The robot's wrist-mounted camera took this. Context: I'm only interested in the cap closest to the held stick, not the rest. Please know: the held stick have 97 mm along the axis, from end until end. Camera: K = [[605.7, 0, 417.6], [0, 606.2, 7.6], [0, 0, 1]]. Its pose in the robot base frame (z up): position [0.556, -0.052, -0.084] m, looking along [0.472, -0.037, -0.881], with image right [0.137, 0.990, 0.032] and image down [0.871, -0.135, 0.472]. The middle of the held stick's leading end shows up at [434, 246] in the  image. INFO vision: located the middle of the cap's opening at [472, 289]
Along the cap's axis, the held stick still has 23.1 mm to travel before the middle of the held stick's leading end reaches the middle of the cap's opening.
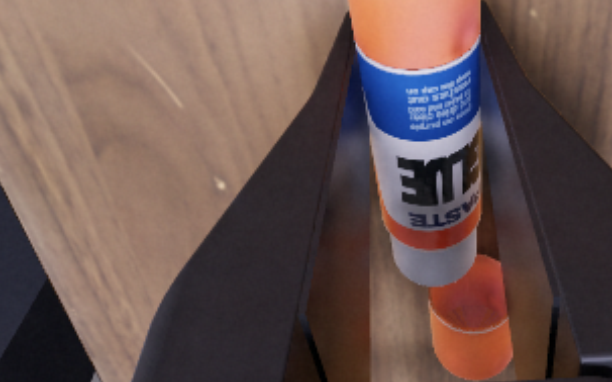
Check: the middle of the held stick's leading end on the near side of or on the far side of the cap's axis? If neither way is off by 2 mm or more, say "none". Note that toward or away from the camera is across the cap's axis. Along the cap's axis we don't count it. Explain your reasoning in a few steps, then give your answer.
Leading end at [434, 246], cap at [472, 289]
Gap along the axis ≈ 23.1 mm
Pushed straight in, it lands at [438, 299]
Its miss has a component of 8.3 px to the near side
Scale that way ≈ 2.91 px/mm
Offset = 8.3 / 2.91 = 2.9 mm
Answer: near side
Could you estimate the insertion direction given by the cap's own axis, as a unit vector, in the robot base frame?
[1.00, -0.07, 0.00]
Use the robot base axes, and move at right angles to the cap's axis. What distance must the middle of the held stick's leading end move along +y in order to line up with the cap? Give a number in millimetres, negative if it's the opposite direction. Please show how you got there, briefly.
Move right ≈ 10.4 mm, along [0.07, 1.00, 0.04]
Move to the far side ≈ 2.9 mm, along [0.01, 0.04, -1.00]
y: 10.4 × 1.0 + 2.9 × 0.04 = 10.5 mm
Answer: 10.5
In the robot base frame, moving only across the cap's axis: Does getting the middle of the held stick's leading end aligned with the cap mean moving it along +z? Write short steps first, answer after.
Move right ≈ 10.4 mm, along [0.07, 1.00, 0.04]
Move to the far side ≈ 2.9 mm, along [0.01, 0.04, -1.00]
z: 10.4 × 0.04 + 2.9 × -1.0 = -2.5 mm
Answer: no
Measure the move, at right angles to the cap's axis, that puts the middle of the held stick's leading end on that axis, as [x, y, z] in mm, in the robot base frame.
[0.8, 10.4, -2.5]
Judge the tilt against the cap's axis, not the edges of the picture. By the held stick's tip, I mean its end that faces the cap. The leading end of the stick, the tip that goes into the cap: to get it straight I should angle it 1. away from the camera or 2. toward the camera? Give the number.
2
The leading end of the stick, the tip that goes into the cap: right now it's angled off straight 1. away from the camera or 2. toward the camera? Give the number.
1
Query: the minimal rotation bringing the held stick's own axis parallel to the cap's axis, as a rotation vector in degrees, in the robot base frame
[-1, -8, 0]
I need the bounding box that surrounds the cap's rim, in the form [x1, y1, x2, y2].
[431, 255, 513, 327]
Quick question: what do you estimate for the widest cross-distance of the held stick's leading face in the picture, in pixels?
84 px
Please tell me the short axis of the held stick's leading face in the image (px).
76 px
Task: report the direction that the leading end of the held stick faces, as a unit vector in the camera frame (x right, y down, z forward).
[0.06, 0.81, 0.58]
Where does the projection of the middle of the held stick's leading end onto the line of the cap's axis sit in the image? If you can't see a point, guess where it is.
[470, 237]
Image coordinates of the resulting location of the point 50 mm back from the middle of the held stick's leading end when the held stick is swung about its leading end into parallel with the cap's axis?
[424, 106]
